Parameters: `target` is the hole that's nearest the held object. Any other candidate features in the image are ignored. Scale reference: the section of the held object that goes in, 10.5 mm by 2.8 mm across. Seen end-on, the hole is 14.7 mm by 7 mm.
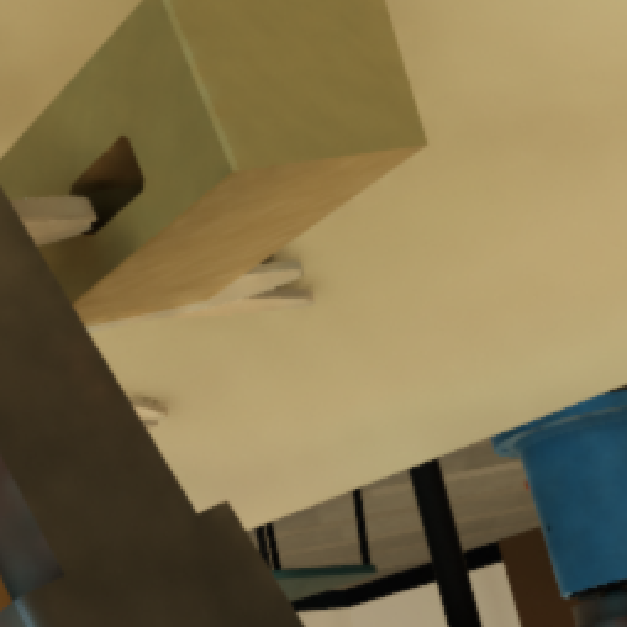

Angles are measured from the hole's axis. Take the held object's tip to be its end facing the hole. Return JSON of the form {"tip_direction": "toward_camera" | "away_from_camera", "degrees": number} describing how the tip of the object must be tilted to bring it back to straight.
{"tip_direction": "toward_camera", "degrees": 11.7}

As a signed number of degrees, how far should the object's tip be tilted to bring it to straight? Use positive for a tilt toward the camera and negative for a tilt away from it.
+11.7°

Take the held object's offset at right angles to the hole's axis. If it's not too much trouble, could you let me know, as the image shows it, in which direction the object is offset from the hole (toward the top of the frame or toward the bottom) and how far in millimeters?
Toward the bottom of the frame, 2.8 mm
